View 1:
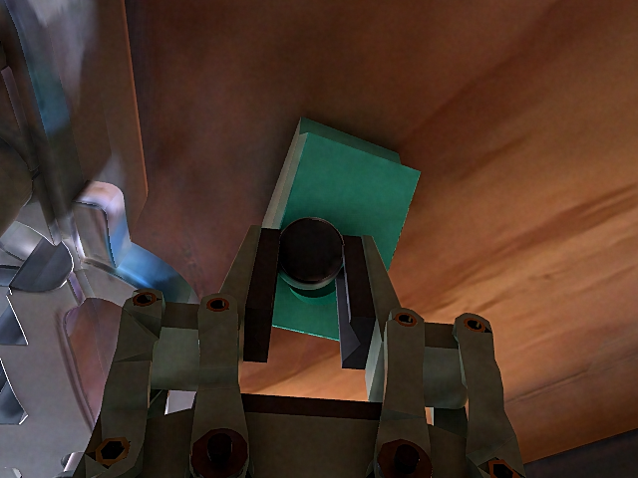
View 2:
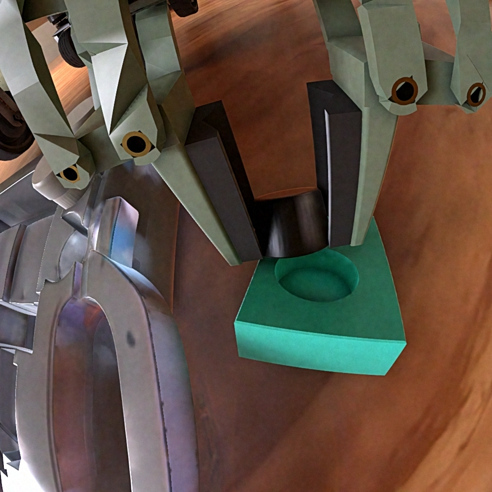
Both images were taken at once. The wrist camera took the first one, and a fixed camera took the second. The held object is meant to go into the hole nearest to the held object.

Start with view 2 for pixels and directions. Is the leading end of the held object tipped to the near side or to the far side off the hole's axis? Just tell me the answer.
near side
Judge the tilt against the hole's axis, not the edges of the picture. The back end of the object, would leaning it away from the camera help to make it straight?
No
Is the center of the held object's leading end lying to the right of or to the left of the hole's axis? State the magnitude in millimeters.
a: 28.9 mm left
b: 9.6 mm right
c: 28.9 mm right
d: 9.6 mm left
d
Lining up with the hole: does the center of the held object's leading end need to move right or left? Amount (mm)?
9.6 mm right
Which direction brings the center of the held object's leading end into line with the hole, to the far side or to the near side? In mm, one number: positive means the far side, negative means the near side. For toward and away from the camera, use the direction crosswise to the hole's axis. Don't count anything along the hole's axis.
-5.9
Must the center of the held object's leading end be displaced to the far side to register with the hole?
no
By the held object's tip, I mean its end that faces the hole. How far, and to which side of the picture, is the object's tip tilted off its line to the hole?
13.1° to the right
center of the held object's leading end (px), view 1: [308, 254]
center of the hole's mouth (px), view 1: [322, 269]
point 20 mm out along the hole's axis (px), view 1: [334, 281]
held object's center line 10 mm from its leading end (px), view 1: [309, 252]
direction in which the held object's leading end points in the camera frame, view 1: [-0.07, 0.13, 0.99]
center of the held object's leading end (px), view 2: [294, 243]
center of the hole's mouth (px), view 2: [317, 270]
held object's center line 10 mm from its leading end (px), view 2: [290, 218]
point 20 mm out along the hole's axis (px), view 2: [323, 223]
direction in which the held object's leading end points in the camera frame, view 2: [0.21, 0.93, 0.29]
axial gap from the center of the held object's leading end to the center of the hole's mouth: 7.1 mm
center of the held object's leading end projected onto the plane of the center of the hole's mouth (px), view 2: [293, 258]
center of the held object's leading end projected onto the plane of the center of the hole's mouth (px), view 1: [305, 251]
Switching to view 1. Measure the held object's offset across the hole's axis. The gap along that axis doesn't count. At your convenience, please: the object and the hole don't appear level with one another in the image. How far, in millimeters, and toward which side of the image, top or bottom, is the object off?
Toward the top, 8.4 mm
